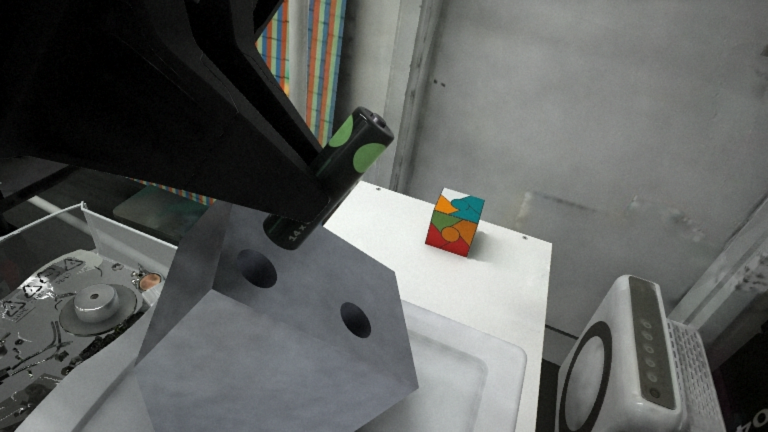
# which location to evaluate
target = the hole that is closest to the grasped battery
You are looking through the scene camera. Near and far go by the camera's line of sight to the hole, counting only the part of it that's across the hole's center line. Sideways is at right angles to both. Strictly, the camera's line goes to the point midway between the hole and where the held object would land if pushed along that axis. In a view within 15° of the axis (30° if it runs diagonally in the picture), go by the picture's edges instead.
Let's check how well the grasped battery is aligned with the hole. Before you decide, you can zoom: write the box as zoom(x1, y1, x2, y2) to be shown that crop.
zoom(180, 110, 390, 320)
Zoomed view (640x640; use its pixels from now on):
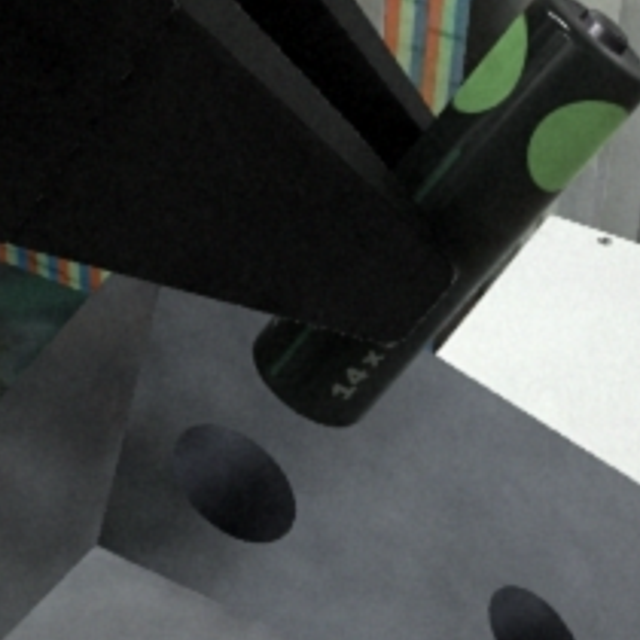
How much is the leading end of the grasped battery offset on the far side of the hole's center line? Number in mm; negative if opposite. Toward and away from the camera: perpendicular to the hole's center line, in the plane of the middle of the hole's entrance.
9.5
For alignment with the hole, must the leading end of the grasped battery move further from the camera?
no
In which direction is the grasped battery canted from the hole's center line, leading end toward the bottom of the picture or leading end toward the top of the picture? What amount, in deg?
down, 4°
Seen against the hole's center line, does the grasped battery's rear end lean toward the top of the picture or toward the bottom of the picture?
up
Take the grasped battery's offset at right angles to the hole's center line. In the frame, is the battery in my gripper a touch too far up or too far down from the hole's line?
up
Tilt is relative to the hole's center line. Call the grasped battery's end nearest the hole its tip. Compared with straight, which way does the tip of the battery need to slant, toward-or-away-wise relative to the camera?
Away from the camera
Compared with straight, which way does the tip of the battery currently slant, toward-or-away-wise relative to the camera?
Toward the camera
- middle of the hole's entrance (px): (235, 482)
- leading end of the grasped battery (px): (305, 382)
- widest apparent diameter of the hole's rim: 146 px
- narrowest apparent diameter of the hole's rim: 91 px
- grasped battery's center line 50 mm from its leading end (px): (605, 30)
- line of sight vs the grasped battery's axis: 60°
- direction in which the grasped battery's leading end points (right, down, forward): [-0.65, 0.68, 0.34]
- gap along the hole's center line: 8.5 mm
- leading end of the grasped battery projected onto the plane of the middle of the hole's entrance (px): (259, 429)
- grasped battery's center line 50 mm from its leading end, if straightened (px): (629, 59)
